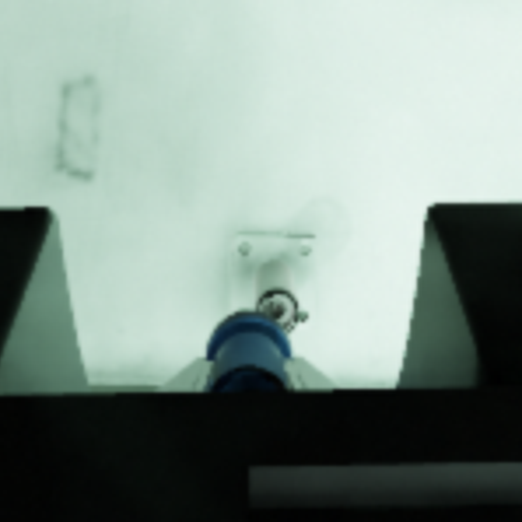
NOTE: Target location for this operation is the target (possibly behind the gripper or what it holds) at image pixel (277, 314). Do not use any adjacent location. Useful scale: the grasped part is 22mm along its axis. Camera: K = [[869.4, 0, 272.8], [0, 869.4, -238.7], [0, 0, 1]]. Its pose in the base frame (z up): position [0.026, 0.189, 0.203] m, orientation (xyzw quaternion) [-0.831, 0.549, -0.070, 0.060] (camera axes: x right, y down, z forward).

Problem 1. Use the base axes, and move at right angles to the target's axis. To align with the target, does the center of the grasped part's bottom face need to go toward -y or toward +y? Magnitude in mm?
-y, 6.6 mm
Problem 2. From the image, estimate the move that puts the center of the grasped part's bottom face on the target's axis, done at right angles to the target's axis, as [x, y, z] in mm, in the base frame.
[-0.4, -6.6, 0.0]
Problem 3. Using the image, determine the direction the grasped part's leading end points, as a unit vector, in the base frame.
[0.10, 0.01, -1.00]
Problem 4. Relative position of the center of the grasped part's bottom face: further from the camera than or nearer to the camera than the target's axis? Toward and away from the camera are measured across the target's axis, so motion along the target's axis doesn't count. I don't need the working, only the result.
Nearer
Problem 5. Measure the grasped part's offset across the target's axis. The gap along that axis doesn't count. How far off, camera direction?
3.5 mm too close to the camera.
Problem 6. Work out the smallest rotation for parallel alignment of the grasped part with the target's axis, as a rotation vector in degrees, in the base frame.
[-1, 6, 0]
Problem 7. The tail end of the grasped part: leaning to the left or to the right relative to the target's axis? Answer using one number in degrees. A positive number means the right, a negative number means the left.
-2
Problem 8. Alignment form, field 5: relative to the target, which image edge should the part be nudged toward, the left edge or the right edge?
Right edge
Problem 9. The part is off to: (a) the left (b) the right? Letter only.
a
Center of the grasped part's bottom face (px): (249, 353)
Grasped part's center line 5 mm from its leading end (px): (248, 372)
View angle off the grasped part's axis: 30 degrees
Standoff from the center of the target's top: 21.4 mm
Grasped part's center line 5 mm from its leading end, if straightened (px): (249, 368)
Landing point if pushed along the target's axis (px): (246, 297)
